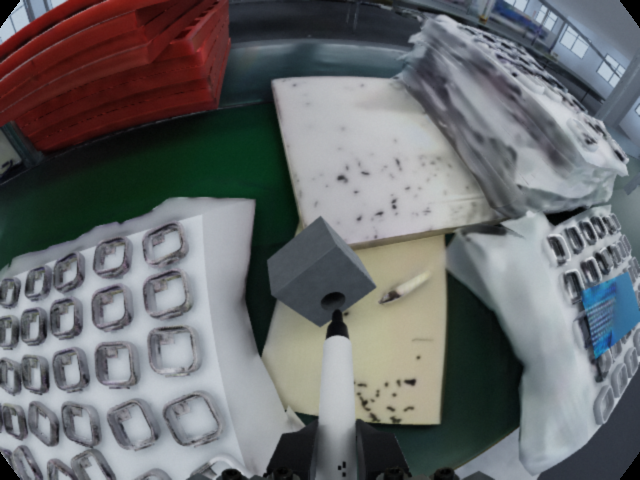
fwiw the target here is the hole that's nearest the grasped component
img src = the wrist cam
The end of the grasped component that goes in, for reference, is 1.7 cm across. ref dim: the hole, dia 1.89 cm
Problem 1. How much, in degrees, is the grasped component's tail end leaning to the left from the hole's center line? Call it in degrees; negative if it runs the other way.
+13
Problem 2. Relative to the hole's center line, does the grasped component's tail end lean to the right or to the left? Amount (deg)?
13° left
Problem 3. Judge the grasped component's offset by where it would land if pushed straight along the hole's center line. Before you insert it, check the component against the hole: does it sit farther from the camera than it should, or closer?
Closer
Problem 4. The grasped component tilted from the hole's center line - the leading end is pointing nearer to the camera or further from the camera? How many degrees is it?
11° further
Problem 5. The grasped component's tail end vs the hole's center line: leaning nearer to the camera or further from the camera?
Nearer
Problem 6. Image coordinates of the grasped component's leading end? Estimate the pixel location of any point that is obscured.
(337, 310)
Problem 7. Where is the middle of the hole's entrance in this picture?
(333, 301)
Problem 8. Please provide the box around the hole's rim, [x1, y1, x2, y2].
[320, 292, 345, 310]
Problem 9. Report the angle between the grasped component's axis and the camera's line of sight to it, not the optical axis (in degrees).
41
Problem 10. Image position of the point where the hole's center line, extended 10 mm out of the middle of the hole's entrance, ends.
(336, 311)
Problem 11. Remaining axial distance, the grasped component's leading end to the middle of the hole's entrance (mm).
10.9 mm
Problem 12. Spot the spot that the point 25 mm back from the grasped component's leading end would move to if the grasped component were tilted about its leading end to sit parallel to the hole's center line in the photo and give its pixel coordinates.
(348, 337)
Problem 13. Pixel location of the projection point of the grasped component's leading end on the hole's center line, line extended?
(337, 312)
